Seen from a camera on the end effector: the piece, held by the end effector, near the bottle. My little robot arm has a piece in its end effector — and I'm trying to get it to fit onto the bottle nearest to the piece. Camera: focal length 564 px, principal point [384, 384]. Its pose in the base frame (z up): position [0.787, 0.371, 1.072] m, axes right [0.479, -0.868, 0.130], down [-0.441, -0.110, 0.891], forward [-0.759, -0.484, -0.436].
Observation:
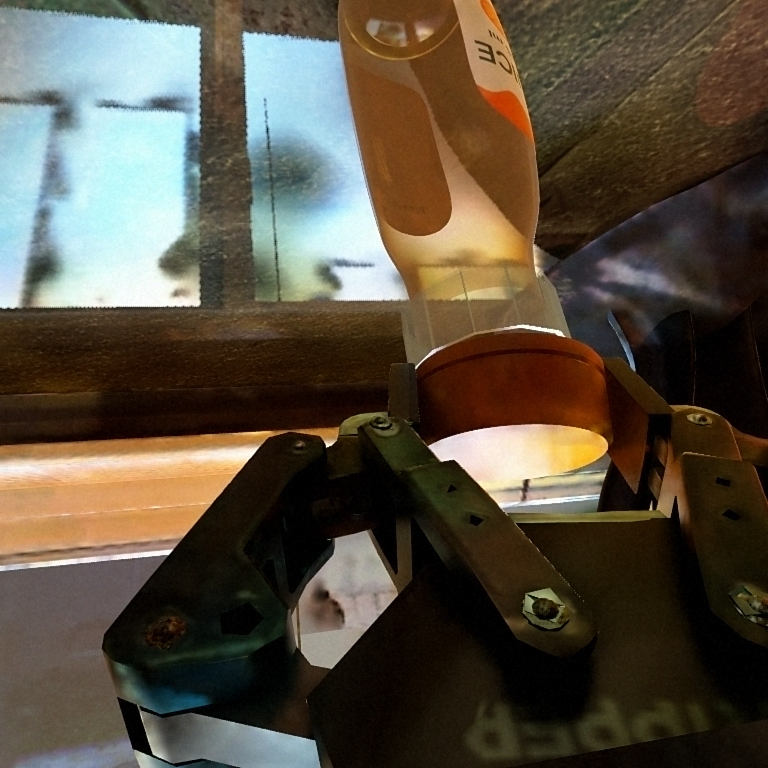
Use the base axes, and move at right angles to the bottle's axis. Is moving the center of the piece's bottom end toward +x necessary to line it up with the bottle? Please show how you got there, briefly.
Move to the right ≈ -3.1 mm, along [0.71, -0.71, 0.00]
Move further from the camera ≈ 0.4 mm, along [-0.71, -0.71, 0.00]
x: -3.1 × 0.71 + 0.4 × -0.71 = -2.5 mm
=> No
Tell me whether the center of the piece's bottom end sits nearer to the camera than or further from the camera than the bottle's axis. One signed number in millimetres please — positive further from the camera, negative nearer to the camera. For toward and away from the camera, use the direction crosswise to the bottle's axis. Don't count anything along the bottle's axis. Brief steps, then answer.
Leading end at [503, 378], bottle at [490, 369]
Gap along the axis ≈ 3.8 mm
Pushed straight on, it lands at [500, 366]
Its miss has a component of 0.6 px nearer to the camera
Scale that way ≈ 1.46 px/mm
Offset = 0.6 / 1.46 = 0.4 mm
=> -0.4
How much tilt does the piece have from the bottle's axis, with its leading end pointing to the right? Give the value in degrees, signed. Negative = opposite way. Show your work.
Leading end at [503, 378]
20 mm back along its center line: [510, 443]
If it were straight, that would be at [520, 443]
The difference has a component of 9.5 px to the left
At about 3.74 px/mm, that's 9.5 / 3.74 = 2.5 mm
Its tail end leans asin(2.5 / 20) = 7° that way, so its leading end points to the right
=> 7
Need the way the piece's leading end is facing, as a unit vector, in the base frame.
[0.07, -0.11, -0.99]
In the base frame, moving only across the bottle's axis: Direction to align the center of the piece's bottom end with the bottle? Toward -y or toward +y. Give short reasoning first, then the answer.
Move to the right ≈ -3.1 mm, along [0.71, -0.71, 0.00]
Move further from the camera ≈ 0.4 mm, along [-0.71, -0.71, 0.00]
y: -3.1 × -0.71 + 0.4 × -0.71 = 1.9 mm
=> +y
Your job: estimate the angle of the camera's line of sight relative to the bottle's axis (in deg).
65°
